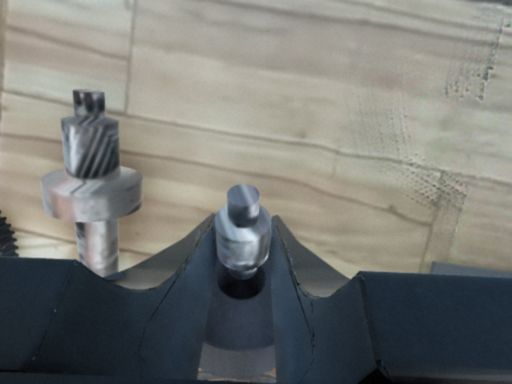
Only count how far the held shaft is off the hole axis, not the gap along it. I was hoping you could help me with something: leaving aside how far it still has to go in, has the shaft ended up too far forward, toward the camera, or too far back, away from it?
forward
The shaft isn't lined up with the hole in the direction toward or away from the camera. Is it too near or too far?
Too near
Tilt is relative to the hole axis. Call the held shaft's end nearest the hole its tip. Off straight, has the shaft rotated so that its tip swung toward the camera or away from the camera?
Toward the camera
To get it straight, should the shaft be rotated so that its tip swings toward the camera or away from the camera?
Away from the camera
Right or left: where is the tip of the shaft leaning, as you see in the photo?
right
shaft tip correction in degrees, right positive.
-4
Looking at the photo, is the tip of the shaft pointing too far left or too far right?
It's pointing too far right.
